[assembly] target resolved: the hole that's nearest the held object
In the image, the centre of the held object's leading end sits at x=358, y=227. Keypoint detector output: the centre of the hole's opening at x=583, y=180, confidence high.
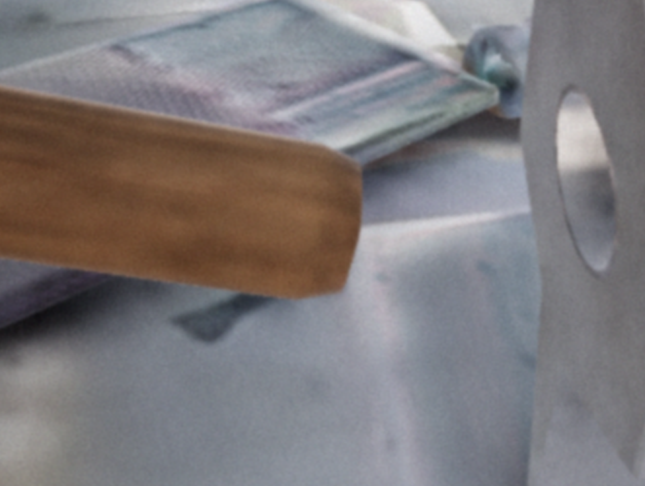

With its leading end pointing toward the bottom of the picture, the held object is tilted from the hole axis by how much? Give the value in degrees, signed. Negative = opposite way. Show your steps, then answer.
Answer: Leading end at x=358, y=227
30 mm back along its center line: x=62, y=180
If it were straight, that would be at x=61, y=253
The difference has a component of 73.2 px toward the top of the picture
At about 9.57 px/mm, that's 73.2 / 9.57 = 7.6 mm
Its tail end leans asin(7.6 / 30) = 15° that way, so its leading end points toward the bottom of the picture
Answer: 15
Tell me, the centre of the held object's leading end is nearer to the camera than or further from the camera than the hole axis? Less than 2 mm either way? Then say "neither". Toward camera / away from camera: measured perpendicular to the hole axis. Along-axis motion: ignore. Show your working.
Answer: Leading end at x=358, y=227, hole at x=583, y=180
Gap along the axis ≈ 23.7 mm
Pushed straight in, it lands at x=557, y=209
Its miss has a component of 28.3 px further from the camera
Scale that way ≈ 2.16 px/mm
Offset = 28.3 / 2.16 = 13.1 mm
Answer: further
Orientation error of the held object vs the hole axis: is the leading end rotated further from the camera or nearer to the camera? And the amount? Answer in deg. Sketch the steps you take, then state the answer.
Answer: If it were straight, the held object would be seen about 87° from end-on
It's seen about 82° from end-on
Its tail end leans 87 - 82 = 5° nearer to the camera, so its leading end points further from the camera
Answer: 5° further
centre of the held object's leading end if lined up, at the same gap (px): x=363, y=197
